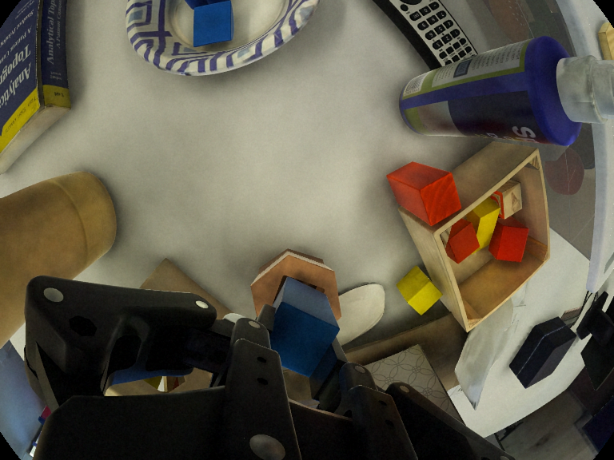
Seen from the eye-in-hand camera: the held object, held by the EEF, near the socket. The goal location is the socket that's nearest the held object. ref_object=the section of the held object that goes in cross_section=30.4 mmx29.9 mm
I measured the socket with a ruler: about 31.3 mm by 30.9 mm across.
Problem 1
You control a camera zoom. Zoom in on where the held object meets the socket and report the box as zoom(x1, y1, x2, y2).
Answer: zoom(240, 250, 340, 350)
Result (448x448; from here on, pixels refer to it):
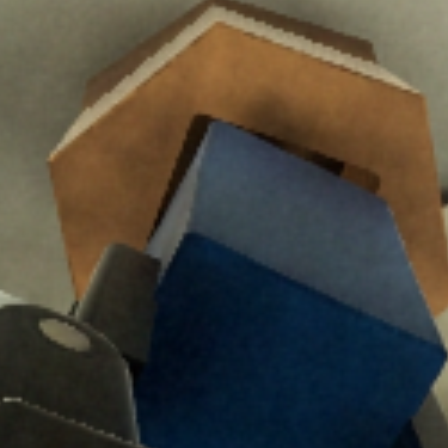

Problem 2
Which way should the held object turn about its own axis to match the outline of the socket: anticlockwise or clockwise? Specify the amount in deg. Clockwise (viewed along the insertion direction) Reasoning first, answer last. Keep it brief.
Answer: Across its leading end, its midline runs from [171, 200] to [345, 284]
Matched to the socket, that would run from [166, 210] to [350, 274]
So it's rolled about 7° clockwise
Answer: Anticlockwise, 7°

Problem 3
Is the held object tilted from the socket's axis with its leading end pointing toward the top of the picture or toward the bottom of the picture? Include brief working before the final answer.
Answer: Leading end at [258, 243]
50 mm back along its center line: [256, 373]
If it were straight, that would be at [281, 359]
The difference has a component of 14.1 px toward the bottom of the picture
At about 8.36 px/mm, that's 14.1 / 8.36 = 1.7 mm
Its rear end leans asin(1.7 / 50) = 2° that way, so its leading end points toward the top of the picture
Answer: Up

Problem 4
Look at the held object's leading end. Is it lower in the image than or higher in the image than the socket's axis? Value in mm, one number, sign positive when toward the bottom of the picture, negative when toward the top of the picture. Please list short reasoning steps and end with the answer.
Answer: Leading end at [258, 243], socket at [255, 236]
Gap along the axis ≈ 2.6 mm
Pushed straight in, it lands at [257, 239]
Its miss has a component of 2.4 px toward the bottom of the picture
Scale that way ≈ 6.22 px/mm
Offset = 2.4 / 6.22 = 0.4 mm
Answer: 0.4

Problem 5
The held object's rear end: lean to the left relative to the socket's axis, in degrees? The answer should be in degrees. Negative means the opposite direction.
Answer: 3

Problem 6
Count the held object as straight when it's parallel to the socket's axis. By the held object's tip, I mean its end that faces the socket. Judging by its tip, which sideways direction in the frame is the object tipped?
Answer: Right

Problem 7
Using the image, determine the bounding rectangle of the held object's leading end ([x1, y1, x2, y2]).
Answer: [127, 114, 391, 364]

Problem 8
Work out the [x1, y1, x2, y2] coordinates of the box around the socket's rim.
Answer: [127, 108, 384, 356]

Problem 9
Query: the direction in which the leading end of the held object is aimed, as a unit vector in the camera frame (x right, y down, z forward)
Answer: [-0.03, 0.00, 1.00]

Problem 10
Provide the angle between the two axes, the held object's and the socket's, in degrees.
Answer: 4°
